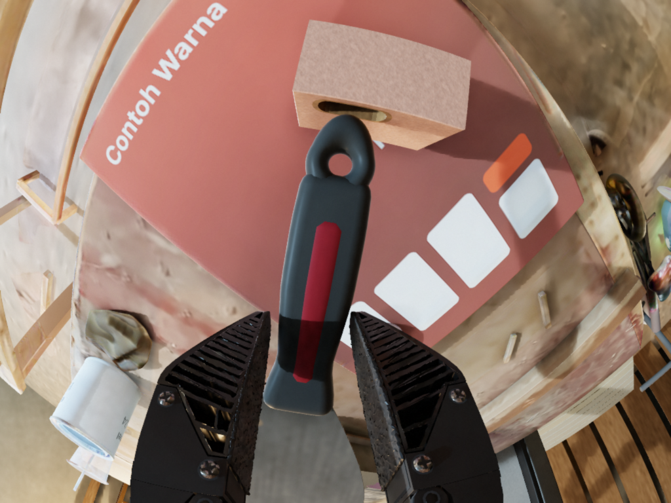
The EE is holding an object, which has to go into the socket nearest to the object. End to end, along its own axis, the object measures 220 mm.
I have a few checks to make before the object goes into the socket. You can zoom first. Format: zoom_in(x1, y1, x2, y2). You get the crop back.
zoom_in(190, 40, 470, 320)
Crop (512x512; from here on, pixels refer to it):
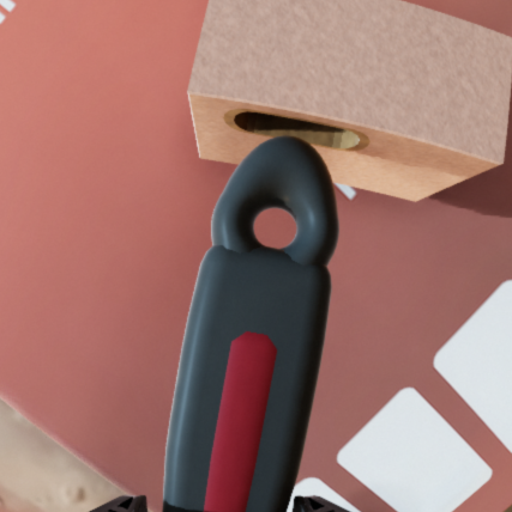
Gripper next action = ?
Tilt the object's rear end 2° away from the camera, pivoting on its leading end. Shift the object 0.6 mm right and 1.8 mm away from the camera. Then push it straight in.
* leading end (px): (292, 137)
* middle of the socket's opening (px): (296, 130)
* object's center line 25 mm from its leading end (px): (272, 247)
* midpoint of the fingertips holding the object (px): (220, 505)
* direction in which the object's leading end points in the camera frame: [0.18, -0.98, -0.11]
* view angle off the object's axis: 71°
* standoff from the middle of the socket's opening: 2.3 mm
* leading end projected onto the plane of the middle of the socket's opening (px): (294, 127)
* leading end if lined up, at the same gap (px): (294, 140)
